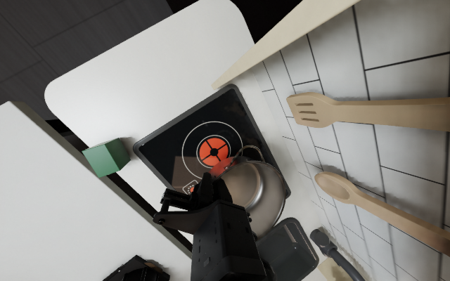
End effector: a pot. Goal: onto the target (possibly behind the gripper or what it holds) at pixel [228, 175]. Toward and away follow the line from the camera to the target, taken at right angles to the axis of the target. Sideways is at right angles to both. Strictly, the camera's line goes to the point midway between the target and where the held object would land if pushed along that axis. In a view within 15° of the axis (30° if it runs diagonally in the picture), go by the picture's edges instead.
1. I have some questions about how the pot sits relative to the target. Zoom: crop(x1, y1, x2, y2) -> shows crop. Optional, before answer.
crop(60, 10, 330, 280)
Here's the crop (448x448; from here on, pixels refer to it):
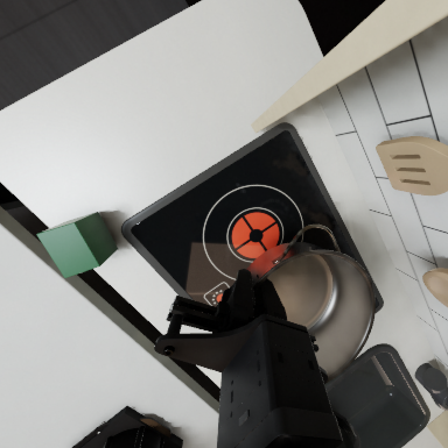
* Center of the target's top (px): [279, 274]
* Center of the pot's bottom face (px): [288, 293]
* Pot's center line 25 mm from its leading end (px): [298, 306]
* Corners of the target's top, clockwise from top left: [128, 229], [288, 127], [380, 305], [272, 386]
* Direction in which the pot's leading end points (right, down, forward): [-0.31, -0.16, 0.94]
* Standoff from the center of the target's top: 33.7 mm
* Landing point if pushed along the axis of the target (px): [279, 276]
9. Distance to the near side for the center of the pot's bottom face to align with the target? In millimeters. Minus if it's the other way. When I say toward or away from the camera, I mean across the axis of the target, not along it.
2.1
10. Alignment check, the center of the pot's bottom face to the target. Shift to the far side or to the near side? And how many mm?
2.1 mm to the near side
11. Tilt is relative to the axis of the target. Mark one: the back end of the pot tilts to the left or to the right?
right
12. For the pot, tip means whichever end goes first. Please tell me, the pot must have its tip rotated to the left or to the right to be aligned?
To the right.
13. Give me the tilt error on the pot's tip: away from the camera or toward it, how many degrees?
Away from the camera, 2°
